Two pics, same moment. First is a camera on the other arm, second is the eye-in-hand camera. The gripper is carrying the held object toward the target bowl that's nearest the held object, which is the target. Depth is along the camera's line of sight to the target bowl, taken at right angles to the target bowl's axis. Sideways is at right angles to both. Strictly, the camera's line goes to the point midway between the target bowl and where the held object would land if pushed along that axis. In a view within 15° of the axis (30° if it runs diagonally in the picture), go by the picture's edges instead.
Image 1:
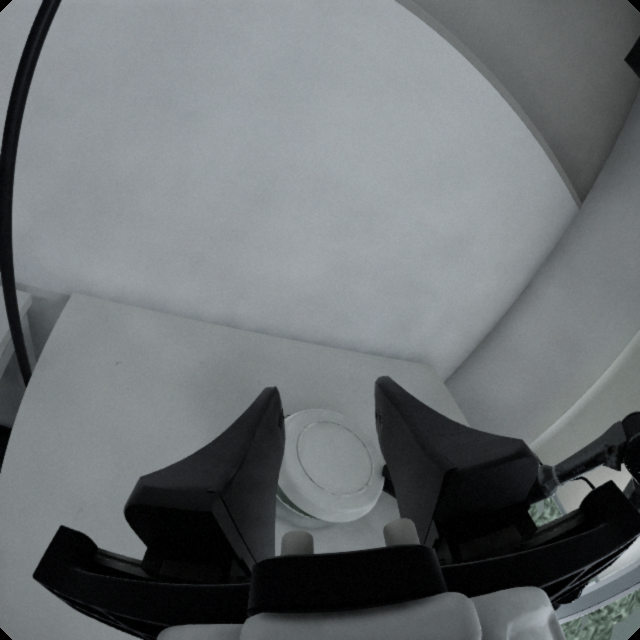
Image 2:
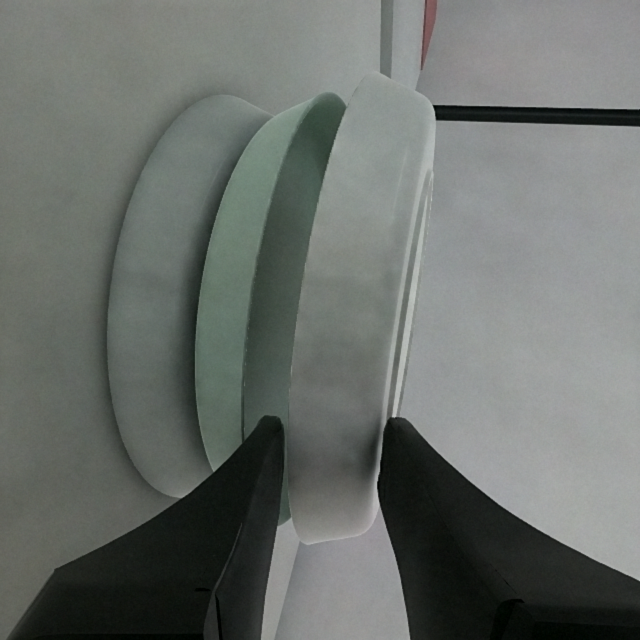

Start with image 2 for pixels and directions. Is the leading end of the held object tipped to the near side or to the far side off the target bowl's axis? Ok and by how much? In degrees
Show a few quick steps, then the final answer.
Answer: If it were straight, the held object would be seen about 82° from end-on
It's seen about 81° from end-on
Its back end leans 82 - 81 = 1° to the near side, so its leading end points to the far side
=> far side, 1°

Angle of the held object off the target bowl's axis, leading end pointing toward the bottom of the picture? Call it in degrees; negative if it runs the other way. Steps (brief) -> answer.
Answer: Leading end at (358, 314)
20 mm back along its center line: (404, 320)
If it were straight, that would be at (404, 320)
The difference has a component of 0.6 px toward the bottom of the picture
At about 2.33 px/mm, that's 0.6 / 2.33 = 0.3 mm
Its back end leans asin(0.3 / 20) = 1° that way, so its leading end points toward the top of the picture
=> -1

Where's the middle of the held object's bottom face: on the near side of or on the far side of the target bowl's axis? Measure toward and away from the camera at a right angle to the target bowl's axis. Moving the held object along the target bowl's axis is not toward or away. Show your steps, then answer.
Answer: Image 2: leading end at (358, 314), target bowl at (325, 314)
Image 1: leading end at (329, 462), target bowl at (320, 462)
Let g be the gap along the axis, d the offset away from image 2's camera, and s the offset downward in image 2
s ≈ -2.1 mm
In image 2 it looks 14.3 mm out along the axis: 0.98 g + 0.22 d = 14.3
In image 1 it looks 9.4 mm across the axis (right is positive): -1.0 d - 0.09 s = 9.4
Solving: g = 16.7 mm, d = -9.2 mm
=> near side

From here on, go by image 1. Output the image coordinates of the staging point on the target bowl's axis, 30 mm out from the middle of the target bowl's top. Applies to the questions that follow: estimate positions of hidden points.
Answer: (329, 453)

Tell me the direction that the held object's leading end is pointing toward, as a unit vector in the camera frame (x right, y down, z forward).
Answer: [-0.47, 0.74, 0.49]

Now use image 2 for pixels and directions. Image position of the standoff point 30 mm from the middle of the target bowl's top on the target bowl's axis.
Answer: (389, 322)

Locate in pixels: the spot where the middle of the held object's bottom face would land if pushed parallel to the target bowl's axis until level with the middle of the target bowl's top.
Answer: (322, 309)

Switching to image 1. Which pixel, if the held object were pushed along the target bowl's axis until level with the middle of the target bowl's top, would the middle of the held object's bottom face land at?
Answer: (324, 467)
